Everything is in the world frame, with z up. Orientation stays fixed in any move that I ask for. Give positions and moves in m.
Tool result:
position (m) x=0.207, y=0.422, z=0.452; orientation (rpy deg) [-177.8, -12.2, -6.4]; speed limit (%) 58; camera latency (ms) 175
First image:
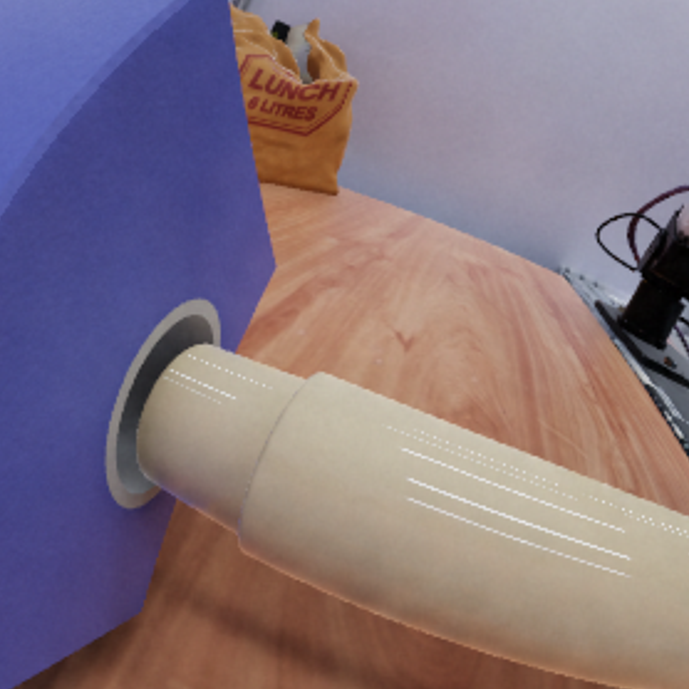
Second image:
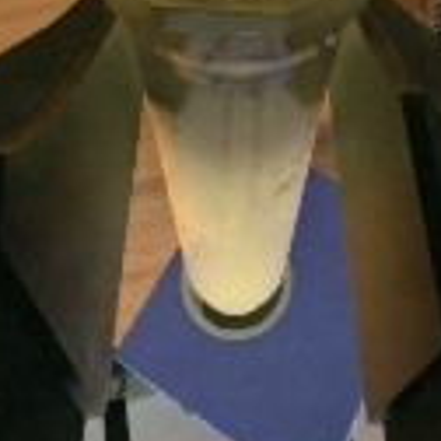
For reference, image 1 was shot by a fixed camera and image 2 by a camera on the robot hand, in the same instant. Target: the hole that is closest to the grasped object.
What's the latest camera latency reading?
175 ms

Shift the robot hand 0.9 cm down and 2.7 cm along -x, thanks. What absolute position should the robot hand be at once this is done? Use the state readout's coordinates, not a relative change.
x=0.180, y=0.422, z=0.443
